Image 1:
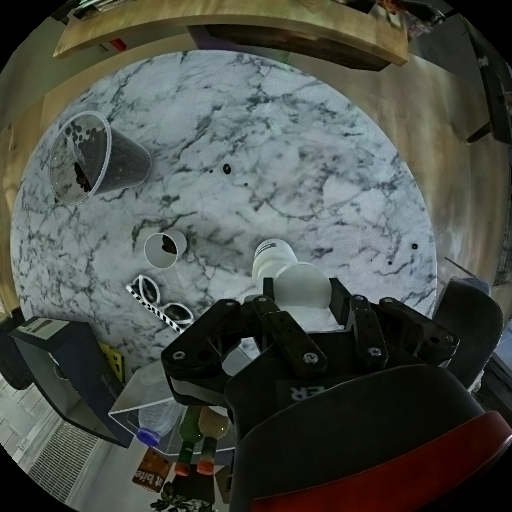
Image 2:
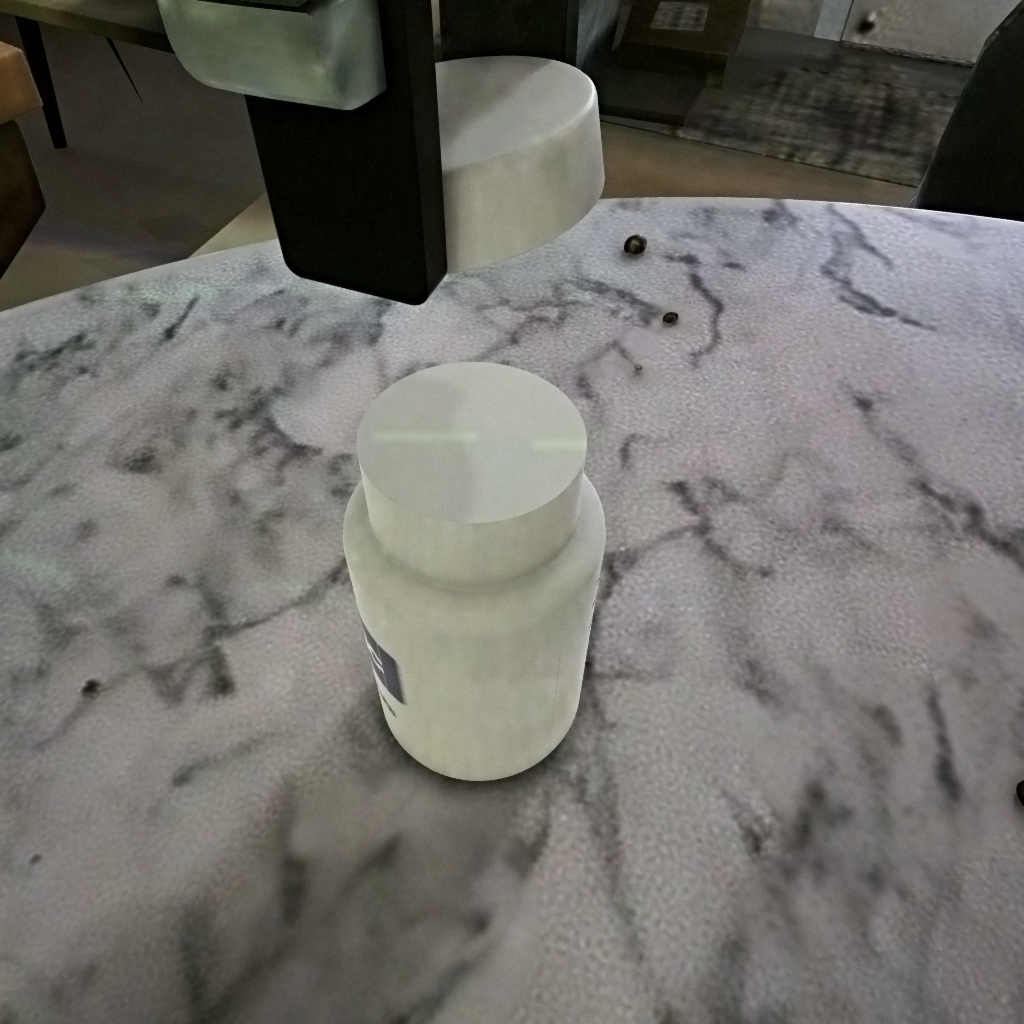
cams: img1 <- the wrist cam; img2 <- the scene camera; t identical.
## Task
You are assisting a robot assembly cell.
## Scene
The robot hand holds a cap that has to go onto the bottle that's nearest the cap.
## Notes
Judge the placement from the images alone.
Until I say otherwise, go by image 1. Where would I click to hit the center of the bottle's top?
[278, 283]
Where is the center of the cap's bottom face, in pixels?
[299, 290]
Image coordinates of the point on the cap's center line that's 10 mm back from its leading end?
[301, 294]
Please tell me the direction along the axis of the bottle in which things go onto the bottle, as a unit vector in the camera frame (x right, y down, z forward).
[0.03, -0.27, 0.96]
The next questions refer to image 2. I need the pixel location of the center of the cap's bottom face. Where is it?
[454, 201]
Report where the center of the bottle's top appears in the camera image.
[472, 434]
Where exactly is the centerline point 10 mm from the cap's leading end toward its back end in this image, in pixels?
[440, 135]
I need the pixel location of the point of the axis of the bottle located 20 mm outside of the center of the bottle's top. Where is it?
[470, 341]
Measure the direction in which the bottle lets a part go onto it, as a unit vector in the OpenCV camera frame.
[-0.02, 0.65, 0.76]
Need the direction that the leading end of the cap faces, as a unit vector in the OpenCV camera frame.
[0.15, 0.69, 0.71]
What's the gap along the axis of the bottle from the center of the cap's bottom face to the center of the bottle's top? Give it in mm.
34.7 mm
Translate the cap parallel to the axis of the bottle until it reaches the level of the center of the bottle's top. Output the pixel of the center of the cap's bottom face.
[461, 375]
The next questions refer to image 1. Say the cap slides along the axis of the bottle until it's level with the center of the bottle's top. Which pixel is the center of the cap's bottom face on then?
[293, 275]
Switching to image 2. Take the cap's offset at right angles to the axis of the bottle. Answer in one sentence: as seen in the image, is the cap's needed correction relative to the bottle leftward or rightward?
Its needed correction is rightward.
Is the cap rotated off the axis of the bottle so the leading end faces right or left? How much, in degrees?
right, 9°
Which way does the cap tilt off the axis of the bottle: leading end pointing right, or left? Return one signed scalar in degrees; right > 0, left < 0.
9
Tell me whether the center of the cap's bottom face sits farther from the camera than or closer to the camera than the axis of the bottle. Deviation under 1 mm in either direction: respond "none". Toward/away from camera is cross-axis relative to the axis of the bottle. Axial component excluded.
farther
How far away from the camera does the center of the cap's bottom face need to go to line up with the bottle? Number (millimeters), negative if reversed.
-16.2
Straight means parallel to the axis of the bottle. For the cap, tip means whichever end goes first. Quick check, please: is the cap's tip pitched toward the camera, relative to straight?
Yes
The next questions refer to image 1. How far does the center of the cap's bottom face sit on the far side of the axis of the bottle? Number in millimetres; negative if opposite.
-3.9
